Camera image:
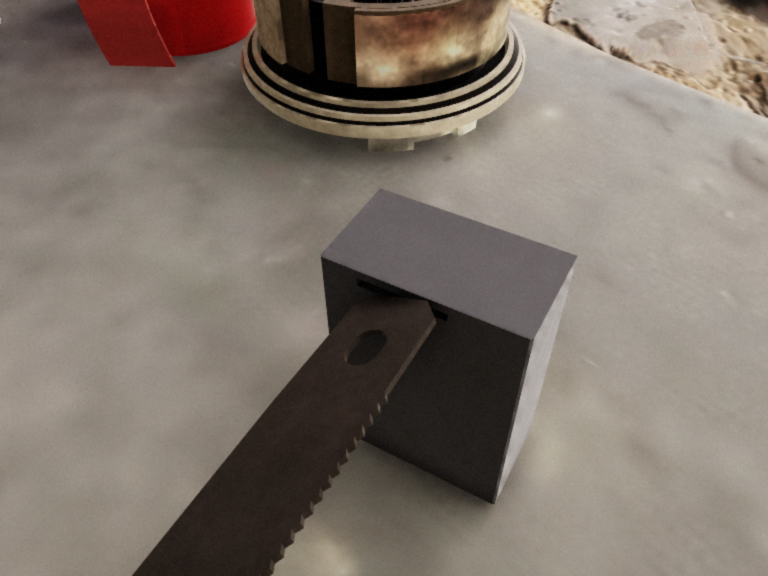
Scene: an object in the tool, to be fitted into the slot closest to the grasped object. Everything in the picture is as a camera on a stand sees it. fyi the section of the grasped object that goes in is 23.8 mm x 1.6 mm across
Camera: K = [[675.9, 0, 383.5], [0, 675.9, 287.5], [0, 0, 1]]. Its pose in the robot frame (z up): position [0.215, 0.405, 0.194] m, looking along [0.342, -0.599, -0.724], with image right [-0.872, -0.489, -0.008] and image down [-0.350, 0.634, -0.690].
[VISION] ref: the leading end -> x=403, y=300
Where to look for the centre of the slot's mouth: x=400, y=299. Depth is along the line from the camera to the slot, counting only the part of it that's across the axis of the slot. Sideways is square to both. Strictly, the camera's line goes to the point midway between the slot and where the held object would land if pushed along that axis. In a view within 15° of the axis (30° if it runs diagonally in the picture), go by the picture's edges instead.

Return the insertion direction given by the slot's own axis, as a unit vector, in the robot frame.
[0.00, -1.00, 0.00]

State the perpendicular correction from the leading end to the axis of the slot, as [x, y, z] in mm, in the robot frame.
[0.9, 0.0, -0.4]

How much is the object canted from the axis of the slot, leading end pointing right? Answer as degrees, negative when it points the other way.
0.2

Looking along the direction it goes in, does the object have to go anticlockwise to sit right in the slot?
No

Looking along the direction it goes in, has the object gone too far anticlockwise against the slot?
Yes

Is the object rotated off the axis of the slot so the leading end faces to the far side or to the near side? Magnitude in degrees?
Near side, 0.2 degrees

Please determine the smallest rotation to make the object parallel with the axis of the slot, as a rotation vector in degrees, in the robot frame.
[0, 0, 0]

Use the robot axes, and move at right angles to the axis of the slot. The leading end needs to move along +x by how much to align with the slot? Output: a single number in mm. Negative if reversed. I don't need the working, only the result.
0.9

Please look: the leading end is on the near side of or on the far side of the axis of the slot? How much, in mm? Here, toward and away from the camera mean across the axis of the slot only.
Near side, 0.8 mm

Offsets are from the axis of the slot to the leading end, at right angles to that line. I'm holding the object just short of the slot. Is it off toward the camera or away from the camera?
It's off toward the camera.

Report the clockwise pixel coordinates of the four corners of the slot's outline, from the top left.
x=356, y=277, x=447, y=314, x=447, y=321, x=356, y=285

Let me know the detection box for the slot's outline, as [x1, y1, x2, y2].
[356, 277, 447, 321]

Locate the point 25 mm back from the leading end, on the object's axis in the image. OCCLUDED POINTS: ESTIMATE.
x=348, y=375

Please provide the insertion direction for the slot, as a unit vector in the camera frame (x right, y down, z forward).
[0.49, -0.63, 0.60]

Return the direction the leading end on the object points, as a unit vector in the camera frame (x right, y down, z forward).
[0.49, -0.63, 0.60]

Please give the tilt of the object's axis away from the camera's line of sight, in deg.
53.3 degrees

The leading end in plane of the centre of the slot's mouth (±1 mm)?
Yes

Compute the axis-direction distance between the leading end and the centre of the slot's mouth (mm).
0.3 mm

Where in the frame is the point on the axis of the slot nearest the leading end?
x=400, y=300

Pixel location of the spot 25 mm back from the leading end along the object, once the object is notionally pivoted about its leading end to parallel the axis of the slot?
x=348, y=375

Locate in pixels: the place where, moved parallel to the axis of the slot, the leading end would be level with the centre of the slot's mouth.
x=404, y=299
